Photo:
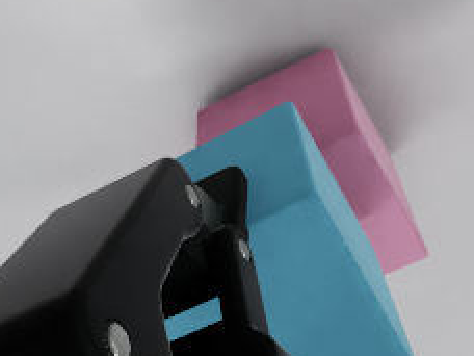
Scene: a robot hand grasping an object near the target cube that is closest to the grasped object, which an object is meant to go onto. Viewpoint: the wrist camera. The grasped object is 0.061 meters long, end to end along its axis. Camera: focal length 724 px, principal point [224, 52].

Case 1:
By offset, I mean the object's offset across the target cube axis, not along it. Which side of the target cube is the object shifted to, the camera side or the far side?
The camera side, 18.2 mm.
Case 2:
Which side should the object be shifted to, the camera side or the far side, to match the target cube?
The far side, 18.2 mm.
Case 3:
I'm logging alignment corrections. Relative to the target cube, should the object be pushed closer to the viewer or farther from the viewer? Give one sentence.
It should be pushed farther from the viewer.
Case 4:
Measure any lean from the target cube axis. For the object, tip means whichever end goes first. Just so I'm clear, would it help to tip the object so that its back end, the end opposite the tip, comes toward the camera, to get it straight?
No
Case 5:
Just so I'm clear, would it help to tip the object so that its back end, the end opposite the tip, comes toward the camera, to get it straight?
No
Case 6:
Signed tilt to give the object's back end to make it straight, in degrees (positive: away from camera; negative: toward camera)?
+11°
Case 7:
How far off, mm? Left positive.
20.5 mm
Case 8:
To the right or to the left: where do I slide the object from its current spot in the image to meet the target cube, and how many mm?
To the right, 20.5 mm
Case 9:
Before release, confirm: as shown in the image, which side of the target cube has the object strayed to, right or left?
Left
